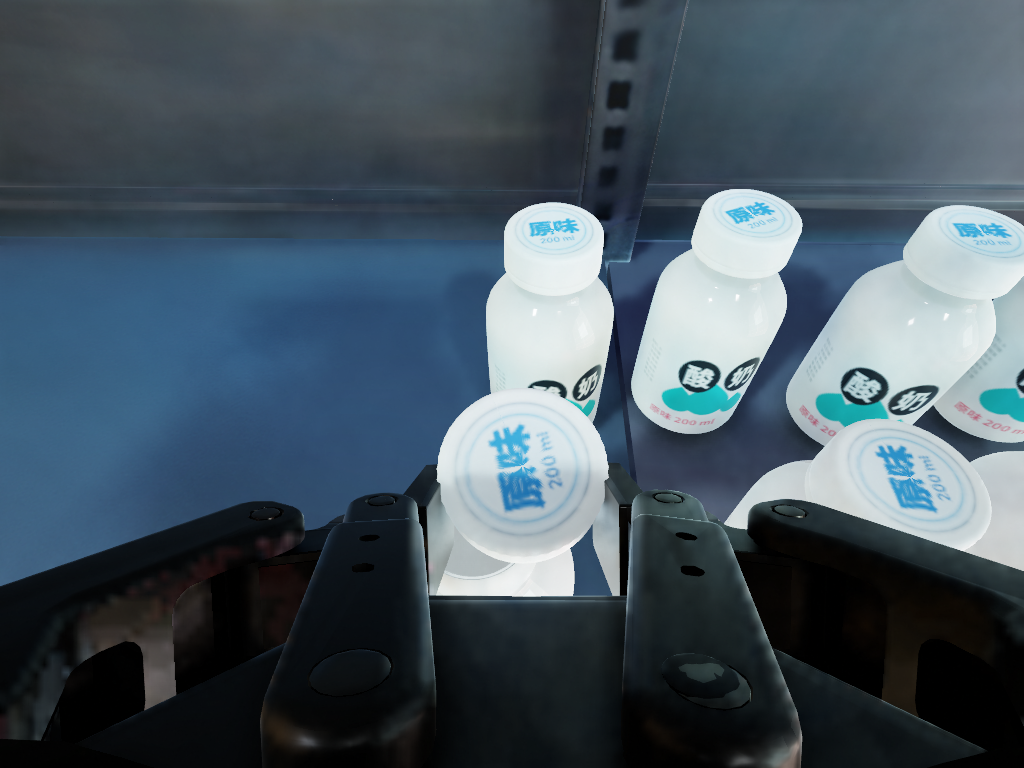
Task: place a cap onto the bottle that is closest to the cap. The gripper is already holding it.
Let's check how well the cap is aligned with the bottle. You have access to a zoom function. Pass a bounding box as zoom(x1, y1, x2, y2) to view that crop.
zoom(270, 348, 690, 768)
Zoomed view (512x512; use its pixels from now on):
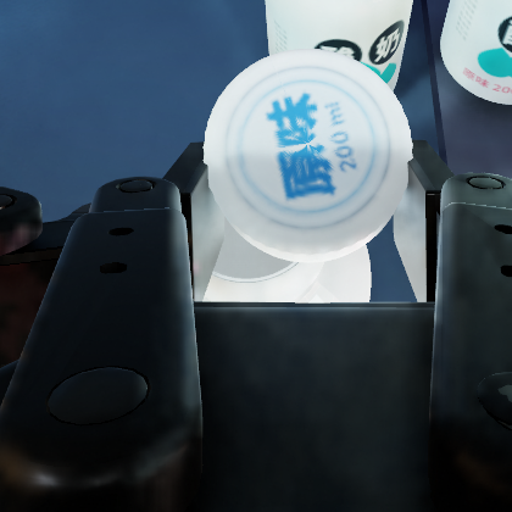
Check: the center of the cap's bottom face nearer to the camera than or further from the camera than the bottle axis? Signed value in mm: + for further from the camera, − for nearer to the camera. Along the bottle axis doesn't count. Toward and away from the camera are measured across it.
5.3
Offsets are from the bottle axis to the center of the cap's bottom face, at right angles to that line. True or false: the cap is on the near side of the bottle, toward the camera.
False
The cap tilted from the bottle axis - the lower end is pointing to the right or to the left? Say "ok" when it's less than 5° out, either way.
ok
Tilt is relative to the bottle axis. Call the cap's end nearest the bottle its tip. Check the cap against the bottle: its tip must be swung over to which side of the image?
Left
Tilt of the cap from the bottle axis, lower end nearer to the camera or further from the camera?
Further
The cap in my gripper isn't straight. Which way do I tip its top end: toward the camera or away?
Away from the camera.
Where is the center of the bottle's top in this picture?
(249, 207)
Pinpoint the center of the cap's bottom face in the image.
(308, 162)
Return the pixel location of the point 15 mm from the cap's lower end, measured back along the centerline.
(307, 146)
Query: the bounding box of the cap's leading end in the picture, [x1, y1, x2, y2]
[212, 72, 403, 262]
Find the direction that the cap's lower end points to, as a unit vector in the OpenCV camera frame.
[0.02, 0.38, 0.93]
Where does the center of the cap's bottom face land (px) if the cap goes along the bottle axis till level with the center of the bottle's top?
(307, 180)
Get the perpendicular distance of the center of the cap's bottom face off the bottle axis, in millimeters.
14.0 mm
